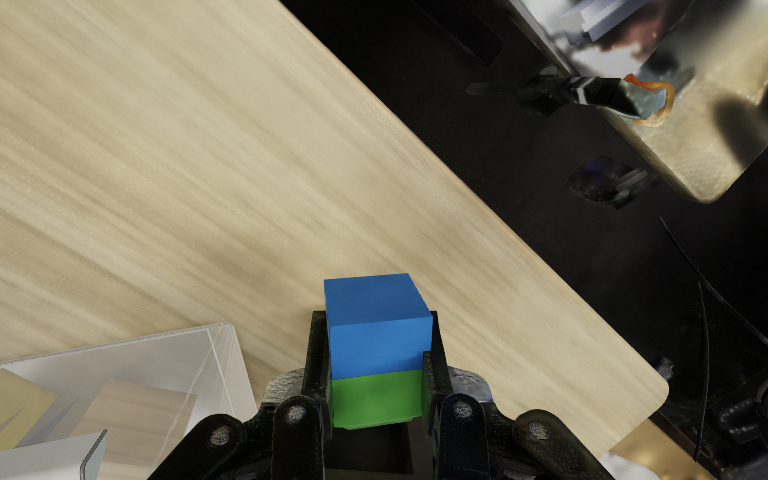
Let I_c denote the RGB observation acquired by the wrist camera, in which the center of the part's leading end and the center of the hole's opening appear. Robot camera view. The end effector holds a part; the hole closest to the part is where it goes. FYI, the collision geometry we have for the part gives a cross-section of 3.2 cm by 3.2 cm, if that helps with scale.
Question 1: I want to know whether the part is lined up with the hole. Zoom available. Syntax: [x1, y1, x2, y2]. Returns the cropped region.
[240, 160, 560, 480]
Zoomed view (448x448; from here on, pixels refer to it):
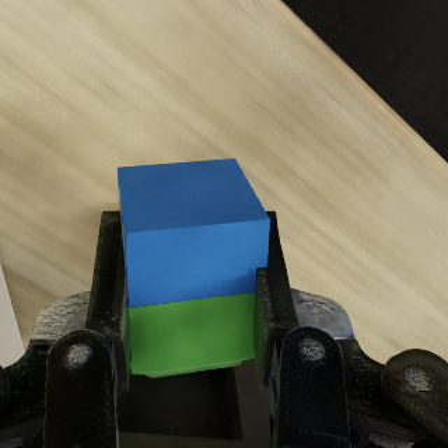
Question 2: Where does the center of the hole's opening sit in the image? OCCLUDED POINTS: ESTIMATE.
[179, 384]
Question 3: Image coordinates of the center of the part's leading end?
[187, 334]
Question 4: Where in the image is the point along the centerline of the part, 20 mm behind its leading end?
[187, 272]
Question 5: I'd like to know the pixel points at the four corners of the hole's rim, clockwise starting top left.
[125, 336], [231, 345], [243, 440], [114, 431]
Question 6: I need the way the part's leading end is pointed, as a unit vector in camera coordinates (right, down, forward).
[-0.01, 0.94, 0.35]
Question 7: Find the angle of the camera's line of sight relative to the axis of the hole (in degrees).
44.6°
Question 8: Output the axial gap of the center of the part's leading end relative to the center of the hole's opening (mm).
17.7 mm
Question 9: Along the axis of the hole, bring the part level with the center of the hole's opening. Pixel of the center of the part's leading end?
[178, 385]
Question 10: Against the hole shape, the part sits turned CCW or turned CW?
CCW
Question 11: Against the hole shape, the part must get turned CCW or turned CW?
CW
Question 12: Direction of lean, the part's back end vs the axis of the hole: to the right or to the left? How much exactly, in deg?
left, 8.0°
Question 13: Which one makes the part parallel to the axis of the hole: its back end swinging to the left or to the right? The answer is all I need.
right
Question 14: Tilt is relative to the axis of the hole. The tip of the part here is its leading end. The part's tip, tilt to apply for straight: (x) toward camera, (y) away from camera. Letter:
x
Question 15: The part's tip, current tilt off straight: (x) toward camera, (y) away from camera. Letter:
y
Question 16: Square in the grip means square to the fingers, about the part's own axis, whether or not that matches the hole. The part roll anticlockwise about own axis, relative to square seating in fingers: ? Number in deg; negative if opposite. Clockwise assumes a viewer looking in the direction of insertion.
8.9
